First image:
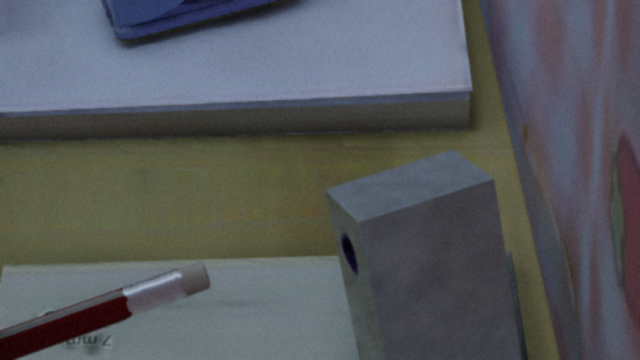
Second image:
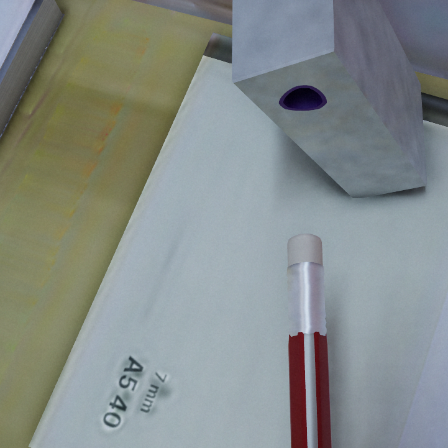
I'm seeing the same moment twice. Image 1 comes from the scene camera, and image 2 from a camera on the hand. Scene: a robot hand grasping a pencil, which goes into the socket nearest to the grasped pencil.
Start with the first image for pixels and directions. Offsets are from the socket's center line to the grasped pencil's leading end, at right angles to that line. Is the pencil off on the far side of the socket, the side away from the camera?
No
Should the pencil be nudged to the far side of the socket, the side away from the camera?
Yes
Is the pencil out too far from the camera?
No
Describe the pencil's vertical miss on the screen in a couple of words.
Too far up
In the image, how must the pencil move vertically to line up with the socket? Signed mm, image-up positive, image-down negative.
-5.8 mm
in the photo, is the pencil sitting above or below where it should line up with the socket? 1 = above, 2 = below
1
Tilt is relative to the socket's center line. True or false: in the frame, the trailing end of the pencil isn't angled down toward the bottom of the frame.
False
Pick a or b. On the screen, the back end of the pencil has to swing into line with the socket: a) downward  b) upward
b
